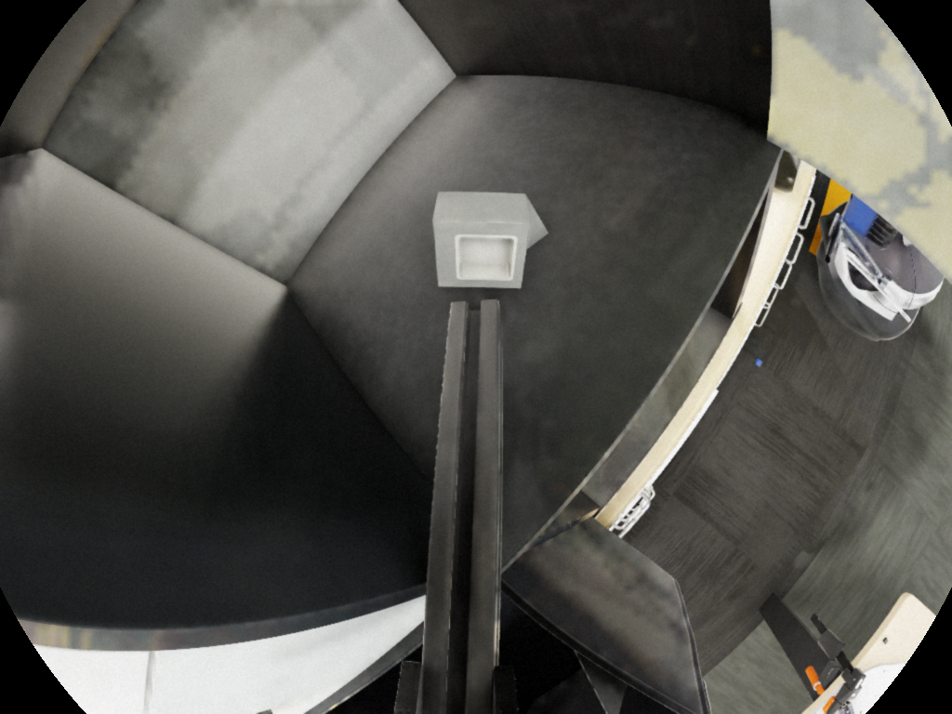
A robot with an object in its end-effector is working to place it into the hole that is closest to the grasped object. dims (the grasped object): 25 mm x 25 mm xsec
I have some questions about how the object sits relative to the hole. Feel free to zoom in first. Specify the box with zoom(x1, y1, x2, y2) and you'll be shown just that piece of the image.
zoom(310, 190, 640, 520)
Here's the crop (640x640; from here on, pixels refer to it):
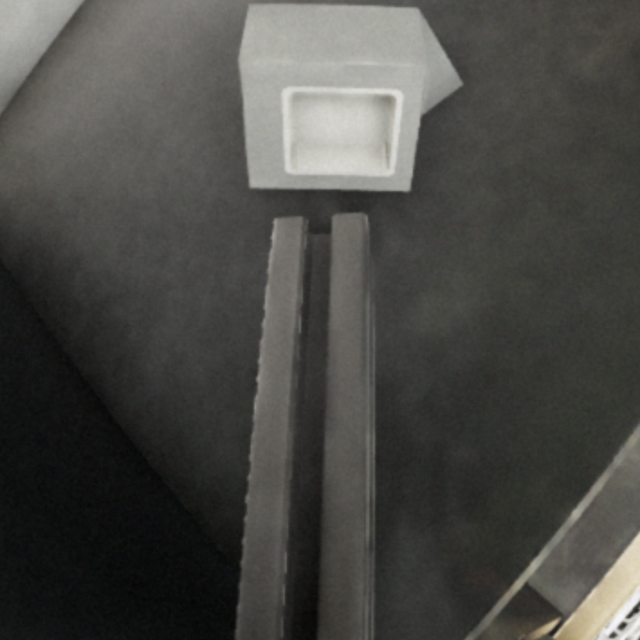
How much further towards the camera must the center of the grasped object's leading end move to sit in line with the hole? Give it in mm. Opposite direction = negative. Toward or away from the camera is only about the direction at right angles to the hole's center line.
17
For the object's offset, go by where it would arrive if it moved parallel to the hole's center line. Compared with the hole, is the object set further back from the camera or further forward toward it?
Further back
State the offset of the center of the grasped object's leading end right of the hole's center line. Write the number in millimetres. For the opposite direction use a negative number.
-4
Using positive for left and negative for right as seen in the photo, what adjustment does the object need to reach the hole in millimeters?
-4 mm
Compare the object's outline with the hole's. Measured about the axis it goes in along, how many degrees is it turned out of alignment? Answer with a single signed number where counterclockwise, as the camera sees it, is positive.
+8.2 degrees
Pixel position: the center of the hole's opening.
(341,133)
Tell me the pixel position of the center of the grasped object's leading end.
(325,246)
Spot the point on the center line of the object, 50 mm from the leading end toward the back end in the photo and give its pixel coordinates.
(318,407)
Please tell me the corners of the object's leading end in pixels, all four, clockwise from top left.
(272,218), (366,212), (374,271), (288,276)
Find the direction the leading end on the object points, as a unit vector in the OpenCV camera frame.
[0.03, -0.82, 0.57]
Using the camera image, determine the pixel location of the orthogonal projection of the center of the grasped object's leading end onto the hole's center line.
(341,202)
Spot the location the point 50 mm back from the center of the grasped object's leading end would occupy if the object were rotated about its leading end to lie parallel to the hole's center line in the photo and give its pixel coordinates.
(321,408)
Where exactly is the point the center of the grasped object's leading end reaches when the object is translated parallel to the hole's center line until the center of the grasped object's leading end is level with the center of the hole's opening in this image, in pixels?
(326,177)
